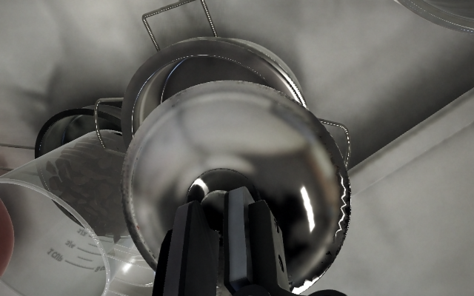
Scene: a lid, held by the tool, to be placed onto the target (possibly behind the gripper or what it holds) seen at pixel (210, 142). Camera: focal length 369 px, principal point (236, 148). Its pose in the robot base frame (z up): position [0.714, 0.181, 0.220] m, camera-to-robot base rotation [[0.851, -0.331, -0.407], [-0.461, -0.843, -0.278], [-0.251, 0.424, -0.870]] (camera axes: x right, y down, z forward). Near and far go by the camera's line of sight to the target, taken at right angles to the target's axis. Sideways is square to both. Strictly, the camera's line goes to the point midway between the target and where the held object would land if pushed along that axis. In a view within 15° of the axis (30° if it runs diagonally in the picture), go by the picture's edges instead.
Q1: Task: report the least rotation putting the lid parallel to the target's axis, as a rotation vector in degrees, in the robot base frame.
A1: [14, -11, 0]
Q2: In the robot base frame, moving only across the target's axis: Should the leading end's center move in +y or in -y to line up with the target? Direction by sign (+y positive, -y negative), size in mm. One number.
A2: 14.5
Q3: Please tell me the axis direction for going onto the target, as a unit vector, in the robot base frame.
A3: [0.00, 0.00, -1.00]
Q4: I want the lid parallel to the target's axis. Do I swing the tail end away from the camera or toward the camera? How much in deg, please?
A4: away, 17 deg
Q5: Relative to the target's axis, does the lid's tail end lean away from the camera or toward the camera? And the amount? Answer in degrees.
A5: toward, 17 deg
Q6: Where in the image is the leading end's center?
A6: (229, 199)
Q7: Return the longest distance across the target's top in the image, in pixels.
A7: 202 px
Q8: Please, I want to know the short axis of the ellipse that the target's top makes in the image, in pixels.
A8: 173 px
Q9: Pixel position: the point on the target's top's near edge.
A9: (260, 56)
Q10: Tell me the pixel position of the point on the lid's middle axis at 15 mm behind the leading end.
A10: (220, 211)
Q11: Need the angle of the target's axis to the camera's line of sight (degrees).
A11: 31 deg
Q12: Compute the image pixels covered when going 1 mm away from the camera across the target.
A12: 1.7
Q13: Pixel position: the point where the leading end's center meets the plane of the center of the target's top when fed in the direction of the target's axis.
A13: (250, 156)
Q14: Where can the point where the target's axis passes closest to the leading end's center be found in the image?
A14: (180, 180)
